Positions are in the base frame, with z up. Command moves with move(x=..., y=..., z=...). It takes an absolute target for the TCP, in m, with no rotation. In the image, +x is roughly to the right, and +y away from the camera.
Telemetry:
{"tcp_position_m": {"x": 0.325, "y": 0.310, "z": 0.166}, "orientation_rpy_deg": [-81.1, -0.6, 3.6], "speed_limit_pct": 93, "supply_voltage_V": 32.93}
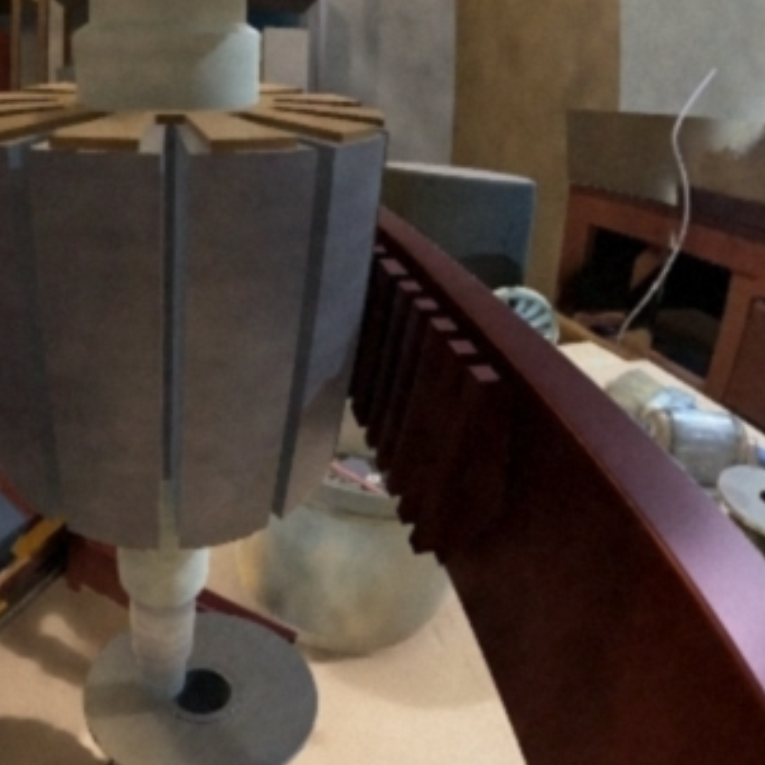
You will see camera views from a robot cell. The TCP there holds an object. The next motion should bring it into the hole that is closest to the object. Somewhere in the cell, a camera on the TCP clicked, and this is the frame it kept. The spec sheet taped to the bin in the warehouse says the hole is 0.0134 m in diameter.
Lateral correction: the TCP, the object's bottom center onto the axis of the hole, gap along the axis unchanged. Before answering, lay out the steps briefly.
Now at {"x": 0.325, "y": 0.310, "z": 0.166}
Move by {"x": 0.009, "y": 0.002, "z": 0.000}
x: 0.325 + 0.009 = 0.334
y: 0.310 + 0.002 = 0.312
z: 0.166 + 0.000 = 0.166
Answer: move(x=0.334, y=0.312, z=0.166)
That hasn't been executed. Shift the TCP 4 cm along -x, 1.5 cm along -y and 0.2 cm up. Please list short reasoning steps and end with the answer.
Now at {"x": 0.325, "y": 0.310, "z": 0.166}
Move by {"x": -0.040, "y": -0.015, "z": 0.002}
x: 0.325 - 0.040 = 0.285
y: 0.310 - 0.015 = 0.295
z: 0.166 + 0.002 = 0.168
Answer: move(x=0.285, y=0.295, z=0.168)
